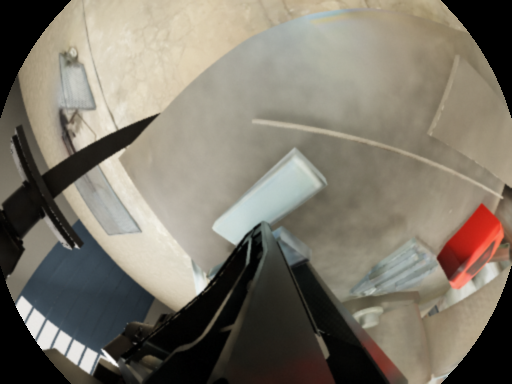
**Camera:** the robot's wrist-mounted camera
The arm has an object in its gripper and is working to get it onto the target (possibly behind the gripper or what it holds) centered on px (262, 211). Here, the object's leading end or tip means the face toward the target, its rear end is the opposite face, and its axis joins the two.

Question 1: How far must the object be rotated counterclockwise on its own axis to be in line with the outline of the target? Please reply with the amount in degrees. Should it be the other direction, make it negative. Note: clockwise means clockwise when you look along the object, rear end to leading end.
-1
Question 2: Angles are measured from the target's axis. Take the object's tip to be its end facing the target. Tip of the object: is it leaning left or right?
Right.
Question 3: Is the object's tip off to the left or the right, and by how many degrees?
The right, 4°
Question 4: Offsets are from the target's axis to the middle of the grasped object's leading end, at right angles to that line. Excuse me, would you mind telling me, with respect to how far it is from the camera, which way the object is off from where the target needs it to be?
Too far from the camera
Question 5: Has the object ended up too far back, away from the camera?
Yes
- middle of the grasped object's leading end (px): (251, 262)
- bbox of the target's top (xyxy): [211, 152, 328, 248]
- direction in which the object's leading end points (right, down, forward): [0.23, -0.54, 0.81]
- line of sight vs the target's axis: 40°
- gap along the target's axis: 10 mm
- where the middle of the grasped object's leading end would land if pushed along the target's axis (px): (254, 248)
